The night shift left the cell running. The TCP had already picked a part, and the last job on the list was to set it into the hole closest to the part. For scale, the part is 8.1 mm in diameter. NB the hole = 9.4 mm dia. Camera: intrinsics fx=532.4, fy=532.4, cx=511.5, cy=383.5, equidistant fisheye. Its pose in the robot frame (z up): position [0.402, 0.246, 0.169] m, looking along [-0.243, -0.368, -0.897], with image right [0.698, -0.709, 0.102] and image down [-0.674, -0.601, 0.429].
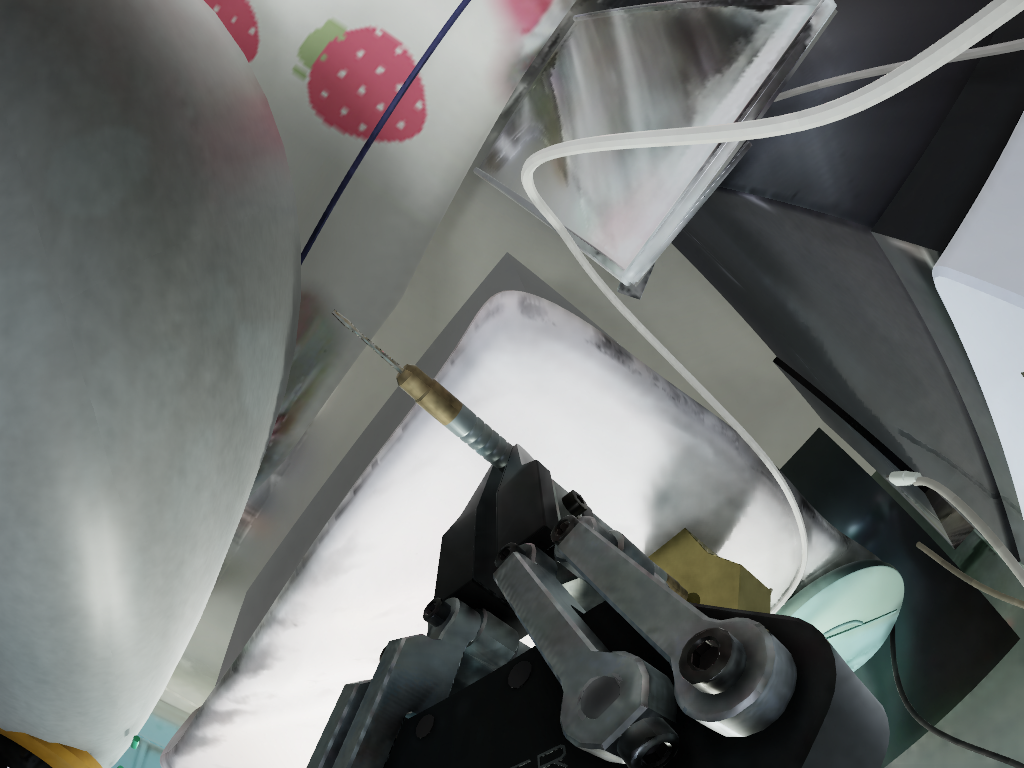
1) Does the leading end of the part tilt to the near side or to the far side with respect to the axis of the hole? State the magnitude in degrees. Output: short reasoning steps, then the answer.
Leading end at (681, 598)
50 mm back along its center line: (607, 540)
If it were straight, that would be at (604, 544)
The difference has a component of 0.0 px to the far side
At about 1.88 px/mm, that's 0.0 / 1.88 = 0.0 mm
Its tail end leans asin(0.0 / 50) = 0° that way
Answer: 0°
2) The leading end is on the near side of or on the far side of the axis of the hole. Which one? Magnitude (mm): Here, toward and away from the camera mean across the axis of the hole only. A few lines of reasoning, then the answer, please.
Leading end at (681, 598), hole at (690, 603)
Gap along the axis ≈ 10.5 mm
Pushed straight in, it lands at (694, 607)
Its miss has a component of 6.1 px to the near side
Scale that way ≈ 1.84 px/mm
Offset = 6.1 / 1.84 = 3.3 mm
Answer: near side, 3.3 mm
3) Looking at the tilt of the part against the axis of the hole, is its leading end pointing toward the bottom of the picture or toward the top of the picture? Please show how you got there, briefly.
Leading end at (681, 598)
50 mm back along its center line: (607, 540)
If it were straight, that would be at (604, 544)
The difference has a component of 4.9 px toward the top of the picture
At about 2.96 px/mm, that's 4.9 / 2.96 = 1.7 mm
Its tail end leans asin(1.7 / 50) = 2° that way, so its leading end points toward the bottom of the picture
Answer: down
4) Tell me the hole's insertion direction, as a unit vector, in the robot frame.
[0.00, -1.00, 0.00]
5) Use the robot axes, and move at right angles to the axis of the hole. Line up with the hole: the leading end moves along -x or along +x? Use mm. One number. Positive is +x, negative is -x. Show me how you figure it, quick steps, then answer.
Move toward the bottom of the picture ≈ -0.3 mm, along [-0.92, 0.00, 0.40]
Move to the far side ≈ 3.3 mm, along [-0.40, 0.00, -0.92]
x: -0.3 × -0.92 + 3.3 × -0.4 = -1.0 mm
Answer: -1.0
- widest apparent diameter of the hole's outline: 23 px
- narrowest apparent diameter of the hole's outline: 17 px
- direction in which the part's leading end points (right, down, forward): [0.69, 0.63, 0.36]
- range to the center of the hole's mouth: 22.9 cm
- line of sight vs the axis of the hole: 39°
